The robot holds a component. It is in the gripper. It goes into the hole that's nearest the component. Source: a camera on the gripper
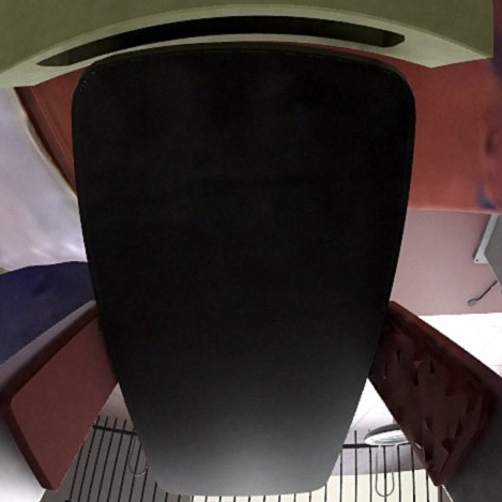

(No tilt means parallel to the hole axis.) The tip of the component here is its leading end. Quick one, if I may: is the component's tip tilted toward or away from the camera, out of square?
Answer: Away

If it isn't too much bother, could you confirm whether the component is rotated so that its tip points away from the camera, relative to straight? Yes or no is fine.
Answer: Yes

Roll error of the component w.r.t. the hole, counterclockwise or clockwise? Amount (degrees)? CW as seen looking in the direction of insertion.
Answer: Clockwise, 8°

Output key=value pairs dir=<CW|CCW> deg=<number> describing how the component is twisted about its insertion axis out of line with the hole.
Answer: dir=CW deg=8

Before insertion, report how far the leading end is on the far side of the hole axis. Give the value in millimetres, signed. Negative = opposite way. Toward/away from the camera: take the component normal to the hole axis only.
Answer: 1.3

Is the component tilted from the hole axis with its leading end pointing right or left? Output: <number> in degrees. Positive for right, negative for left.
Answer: 1

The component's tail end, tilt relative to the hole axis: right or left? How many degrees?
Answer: Left, 1°

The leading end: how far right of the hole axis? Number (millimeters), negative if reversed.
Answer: 7.6

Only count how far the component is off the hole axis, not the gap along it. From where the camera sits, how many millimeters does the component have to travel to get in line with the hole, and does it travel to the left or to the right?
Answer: 7.6 mm, to the left

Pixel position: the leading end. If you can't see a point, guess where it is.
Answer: (246, 45)

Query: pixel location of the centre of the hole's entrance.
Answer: (204, 28)

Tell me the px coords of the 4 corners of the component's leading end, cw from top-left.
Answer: (86, 58), (402, 63), (386, 70), (101, 66)

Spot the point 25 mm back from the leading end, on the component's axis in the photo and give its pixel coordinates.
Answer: (244, 165)

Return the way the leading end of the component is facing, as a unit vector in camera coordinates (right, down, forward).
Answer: [0.01, -0.86, -0.51]

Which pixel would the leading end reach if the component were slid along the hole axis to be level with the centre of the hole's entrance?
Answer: (246, 29)

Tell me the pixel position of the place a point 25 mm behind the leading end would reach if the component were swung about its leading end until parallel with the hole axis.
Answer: (245, 164)

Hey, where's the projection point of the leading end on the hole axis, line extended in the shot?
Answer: (204, 44)
